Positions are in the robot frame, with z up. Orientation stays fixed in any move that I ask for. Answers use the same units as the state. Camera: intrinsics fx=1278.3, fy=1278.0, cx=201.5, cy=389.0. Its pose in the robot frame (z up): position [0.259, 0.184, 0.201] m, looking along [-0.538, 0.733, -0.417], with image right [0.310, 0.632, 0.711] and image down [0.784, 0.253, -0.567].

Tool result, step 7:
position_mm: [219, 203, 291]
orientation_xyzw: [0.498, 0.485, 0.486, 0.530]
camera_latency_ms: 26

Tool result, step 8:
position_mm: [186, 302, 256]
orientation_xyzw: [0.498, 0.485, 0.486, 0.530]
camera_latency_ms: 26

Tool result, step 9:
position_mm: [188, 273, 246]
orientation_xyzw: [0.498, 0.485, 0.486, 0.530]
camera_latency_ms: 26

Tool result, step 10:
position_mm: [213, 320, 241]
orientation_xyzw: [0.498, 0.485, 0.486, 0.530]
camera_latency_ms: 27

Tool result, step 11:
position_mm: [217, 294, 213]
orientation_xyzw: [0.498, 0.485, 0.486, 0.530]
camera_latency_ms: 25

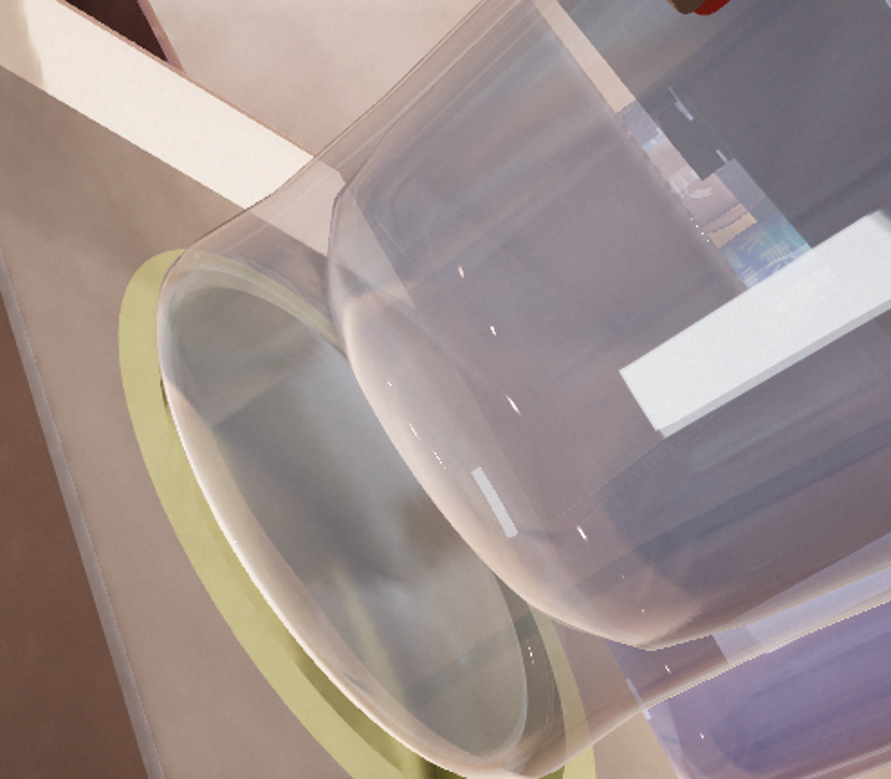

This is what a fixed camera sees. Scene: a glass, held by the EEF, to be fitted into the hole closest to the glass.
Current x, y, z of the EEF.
[217, 294, 213]

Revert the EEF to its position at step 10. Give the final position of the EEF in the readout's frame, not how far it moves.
[213, 320, 241]

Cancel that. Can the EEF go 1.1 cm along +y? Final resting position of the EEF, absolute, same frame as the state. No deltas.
[217, 305, 213]
